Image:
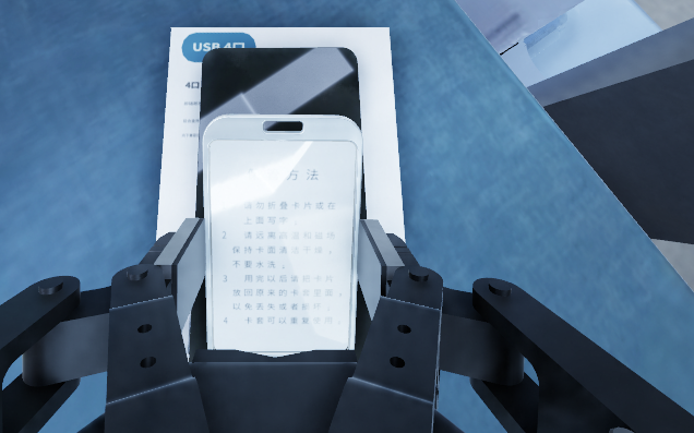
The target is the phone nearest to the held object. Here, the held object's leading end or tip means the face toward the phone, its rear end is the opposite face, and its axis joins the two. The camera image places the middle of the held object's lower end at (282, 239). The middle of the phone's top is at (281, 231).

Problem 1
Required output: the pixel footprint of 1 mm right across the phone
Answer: 2.4
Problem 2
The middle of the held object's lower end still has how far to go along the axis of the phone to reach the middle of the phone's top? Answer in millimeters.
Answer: Can't tell exactly from nearly end-on: about 5 to 24 mm. A side view would settle it.
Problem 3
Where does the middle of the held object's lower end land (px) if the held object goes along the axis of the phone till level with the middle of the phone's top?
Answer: (282, 233)
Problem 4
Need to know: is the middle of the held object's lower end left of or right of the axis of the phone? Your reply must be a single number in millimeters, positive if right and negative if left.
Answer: +0.5
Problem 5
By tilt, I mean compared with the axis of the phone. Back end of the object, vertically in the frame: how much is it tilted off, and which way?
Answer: 24°, down
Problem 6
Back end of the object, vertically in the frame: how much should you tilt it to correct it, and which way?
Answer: 24°, up
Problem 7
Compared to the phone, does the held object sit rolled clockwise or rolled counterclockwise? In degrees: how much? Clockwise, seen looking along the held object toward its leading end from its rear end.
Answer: 1 degree clockwise
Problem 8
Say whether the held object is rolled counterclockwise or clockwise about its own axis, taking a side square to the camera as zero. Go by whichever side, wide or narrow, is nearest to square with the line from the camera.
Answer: counterclockwise
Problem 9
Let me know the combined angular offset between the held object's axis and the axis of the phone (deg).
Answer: 24
